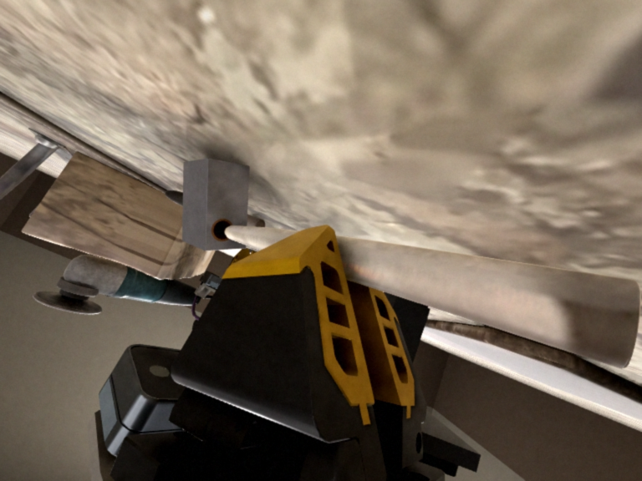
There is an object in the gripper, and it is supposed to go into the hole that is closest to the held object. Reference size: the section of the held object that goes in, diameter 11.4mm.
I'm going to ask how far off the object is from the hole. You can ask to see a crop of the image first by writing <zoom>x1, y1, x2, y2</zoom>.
<zoom>180, 180, 280, 280</zoom>
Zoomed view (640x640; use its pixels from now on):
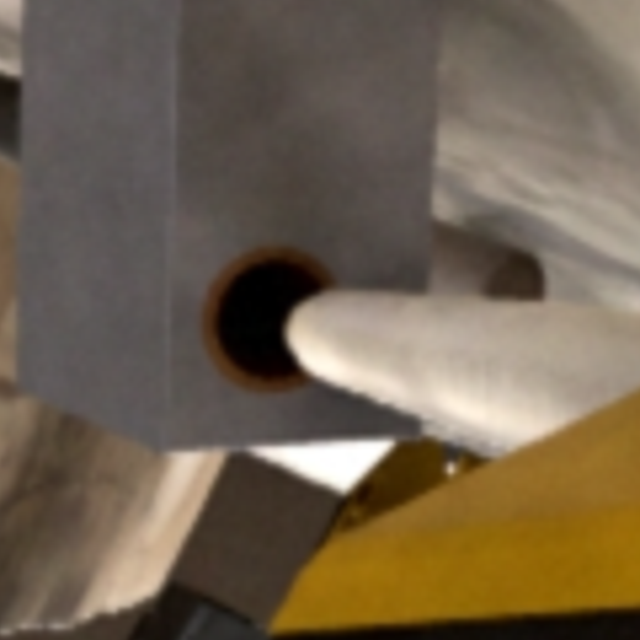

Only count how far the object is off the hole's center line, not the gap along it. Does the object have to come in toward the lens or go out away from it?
in

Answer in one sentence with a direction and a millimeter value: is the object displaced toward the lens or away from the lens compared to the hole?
It is displaced 4.1 mm away from the lens.

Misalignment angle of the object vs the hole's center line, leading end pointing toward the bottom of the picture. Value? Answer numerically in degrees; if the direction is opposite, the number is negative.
+1

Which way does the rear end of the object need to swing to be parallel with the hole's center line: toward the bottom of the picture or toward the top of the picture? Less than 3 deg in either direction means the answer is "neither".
neither

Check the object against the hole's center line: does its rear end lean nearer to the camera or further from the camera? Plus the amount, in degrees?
1 deg further
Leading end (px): (312, 329)
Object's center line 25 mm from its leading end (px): (443, 359)
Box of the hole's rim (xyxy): [215, 259, 332, 380]
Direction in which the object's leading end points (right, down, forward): [-0.72, -0.13, 0.68]
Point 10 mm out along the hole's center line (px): (320, 332)
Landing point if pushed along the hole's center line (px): (312, 329)
